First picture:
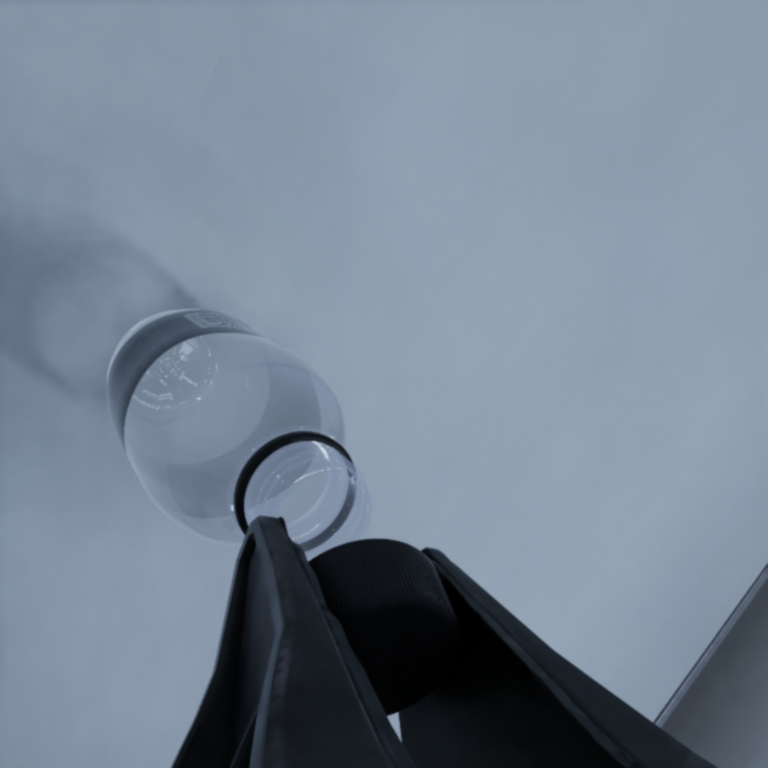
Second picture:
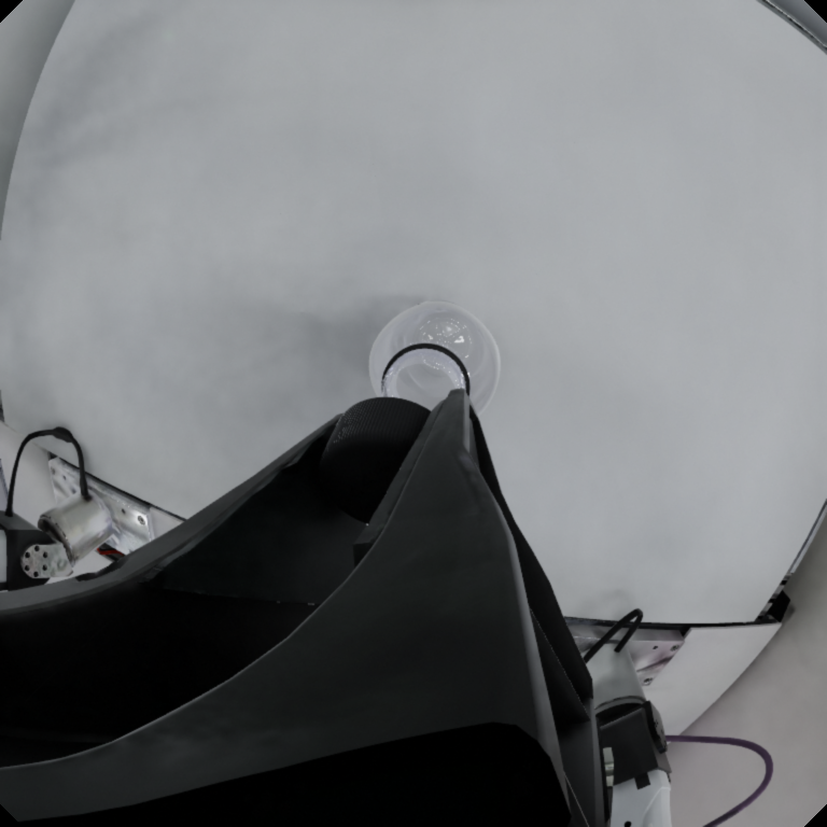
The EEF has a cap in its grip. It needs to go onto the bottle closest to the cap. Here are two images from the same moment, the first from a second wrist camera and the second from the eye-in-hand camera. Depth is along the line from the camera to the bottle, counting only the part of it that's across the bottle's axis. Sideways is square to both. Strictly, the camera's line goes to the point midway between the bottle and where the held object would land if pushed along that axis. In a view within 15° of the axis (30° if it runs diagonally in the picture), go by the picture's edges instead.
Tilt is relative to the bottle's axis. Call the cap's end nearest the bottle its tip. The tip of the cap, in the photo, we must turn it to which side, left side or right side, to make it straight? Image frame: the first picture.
left

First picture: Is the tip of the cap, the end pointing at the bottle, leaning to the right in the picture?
Yes

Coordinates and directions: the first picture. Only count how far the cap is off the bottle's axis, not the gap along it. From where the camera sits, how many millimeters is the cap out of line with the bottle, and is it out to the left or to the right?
6.0 mm, to the left

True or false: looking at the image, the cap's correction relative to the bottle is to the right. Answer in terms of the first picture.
True

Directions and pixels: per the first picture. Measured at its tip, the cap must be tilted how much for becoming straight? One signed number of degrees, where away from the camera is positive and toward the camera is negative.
+3°

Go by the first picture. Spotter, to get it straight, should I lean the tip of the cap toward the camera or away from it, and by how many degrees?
Away from the camera, 3°
